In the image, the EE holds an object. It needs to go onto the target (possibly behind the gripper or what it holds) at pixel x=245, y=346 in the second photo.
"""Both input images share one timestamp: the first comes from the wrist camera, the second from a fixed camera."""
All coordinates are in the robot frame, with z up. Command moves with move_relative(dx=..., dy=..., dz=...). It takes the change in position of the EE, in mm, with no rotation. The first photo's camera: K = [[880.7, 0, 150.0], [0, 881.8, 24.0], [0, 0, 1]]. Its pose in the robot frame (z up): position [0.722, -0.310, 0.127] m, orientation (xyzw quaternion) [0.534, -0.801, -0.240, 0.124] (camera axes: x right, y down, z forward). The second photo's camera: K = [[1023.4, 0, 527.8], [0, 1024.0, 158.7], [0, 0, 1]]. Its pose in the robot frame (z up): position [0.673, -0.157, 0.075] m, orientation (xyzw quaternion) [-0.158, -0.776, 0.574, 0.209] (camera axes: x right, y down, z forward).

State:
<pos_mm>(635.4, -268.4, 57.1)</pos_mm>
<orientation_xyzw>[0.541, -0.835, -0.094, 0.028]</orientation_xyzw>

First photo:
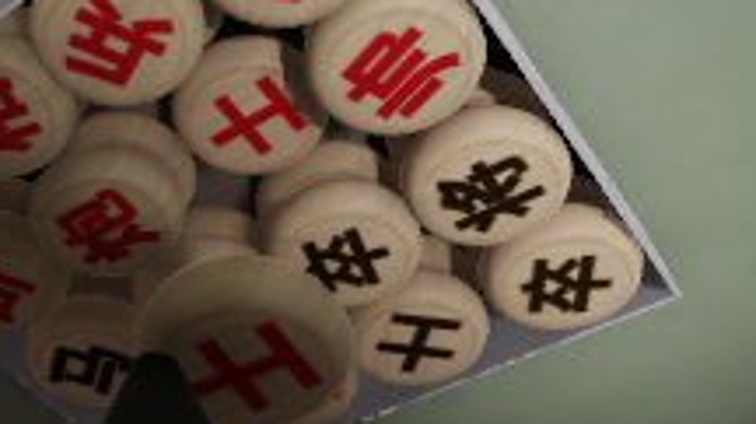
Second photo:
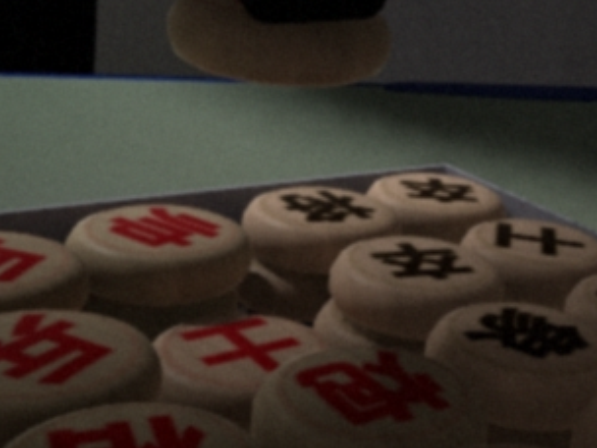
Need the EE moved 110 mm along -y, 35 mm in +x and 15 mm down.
move_relative(dx=35.0, dy=-110.0, dz=-15.0)
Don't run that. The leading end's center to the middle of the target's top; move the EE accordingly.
move_relative(dx=0.6, dy=-2.8, dz=-39.6)
